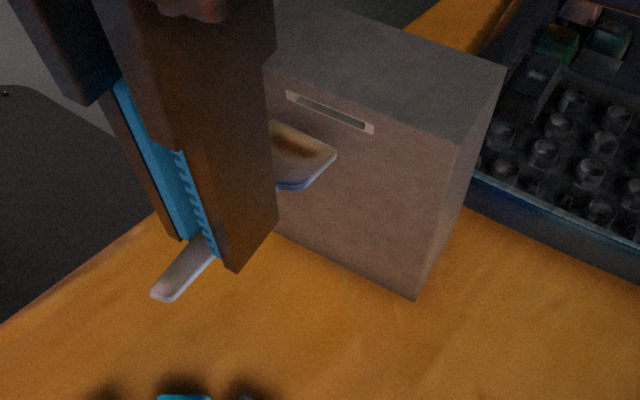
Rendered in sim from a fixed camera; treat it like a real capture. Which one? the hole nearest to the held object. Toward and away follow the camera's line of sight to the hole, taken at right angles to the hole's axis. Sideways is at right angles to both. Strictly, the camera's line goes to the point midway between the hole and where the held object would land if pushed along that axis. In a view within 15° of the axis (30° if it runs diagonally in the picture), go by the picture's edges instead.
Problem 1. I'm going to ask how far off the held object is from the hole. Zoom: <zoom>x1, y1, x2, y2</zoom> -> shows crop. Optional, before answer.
<zoom>100, 40, 450, 390</zoom>
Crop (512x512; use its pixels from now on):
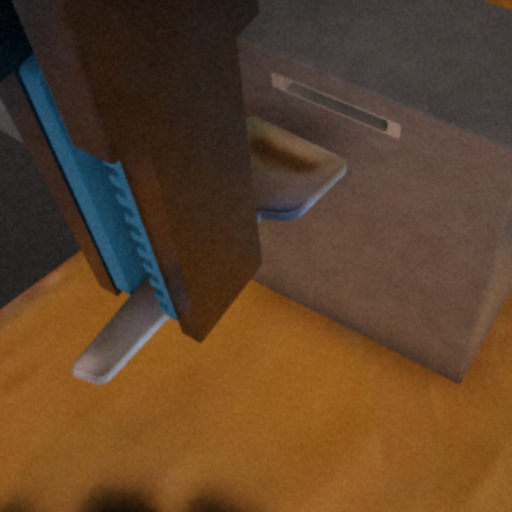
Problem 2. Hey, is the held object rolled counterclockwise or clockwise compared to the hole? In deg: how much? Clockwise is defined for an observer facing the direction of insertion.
counterclockwise, 1°
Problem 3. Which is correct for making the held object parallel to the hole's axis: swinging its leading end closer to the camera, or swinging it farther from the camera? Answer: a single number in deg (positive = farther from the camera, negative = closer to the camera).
-1
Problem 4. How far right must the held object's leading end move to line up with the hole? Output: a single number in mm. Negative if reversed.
1
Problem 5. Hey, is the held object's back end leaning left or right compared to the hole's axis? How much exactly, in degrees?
left, 1°
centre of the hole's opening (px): [334, 105]
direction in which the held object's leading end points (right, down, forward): [0.52, -0.65, 0.56]
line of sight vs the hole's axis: 50°
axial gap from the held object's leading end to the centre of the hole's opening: 12 mm
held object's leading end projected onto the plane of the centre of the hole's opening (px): [333, 98]
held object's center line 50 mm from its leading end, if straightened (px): [129, 335]
